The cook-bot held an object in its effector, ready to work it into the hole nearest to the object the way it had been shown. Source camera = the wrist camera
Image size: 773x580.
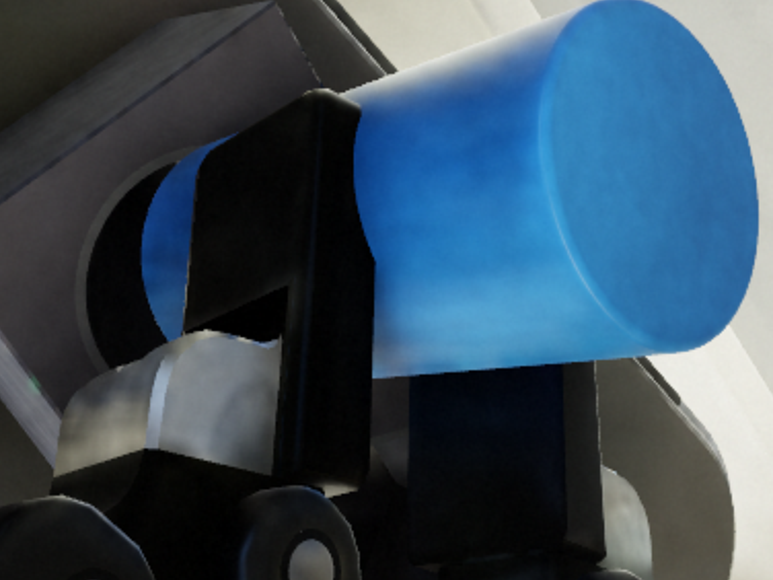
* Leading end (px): (246, 261)
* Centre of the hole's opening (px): (208, 282)
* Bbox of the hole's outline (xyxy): [85, 155, 317, 409]
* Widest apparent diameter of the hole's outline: 258 px
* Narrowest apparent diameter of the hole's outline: 226 px
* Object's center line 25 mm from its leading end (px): (382, 234)
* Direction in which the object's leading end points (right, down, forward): [-0.63, 0.17, 0.76]
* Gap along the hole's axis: 6.4 mm
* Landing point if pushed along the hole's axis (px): (223, 256)
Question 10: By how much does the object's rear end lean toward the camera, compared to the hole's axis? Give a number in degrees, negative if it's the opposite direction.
-4
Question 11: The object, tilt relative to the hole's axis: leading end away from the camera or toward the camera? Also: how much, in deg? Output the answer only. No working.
4° toward
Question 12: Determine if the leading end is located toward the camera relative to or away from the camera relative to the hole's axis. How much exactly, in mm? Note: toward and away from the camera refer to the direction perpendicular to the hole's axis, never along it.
1.2 mm away
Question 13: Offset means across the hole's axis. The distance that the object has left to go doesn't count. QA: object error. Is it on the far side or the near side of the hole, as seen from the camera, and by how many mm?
Far side, 1.2 mm
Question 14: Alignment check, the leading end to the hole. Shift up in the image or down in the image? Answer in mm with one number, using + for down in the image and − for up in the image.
3.7
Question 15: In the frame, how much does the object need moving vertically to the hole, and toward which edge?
3.7 mm, toward the bottom edge
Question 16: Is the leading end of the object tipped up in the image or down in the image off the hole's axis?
Down
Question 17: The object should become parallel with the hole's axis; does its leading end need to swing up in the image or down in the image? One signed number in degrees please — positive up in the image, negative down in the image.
14
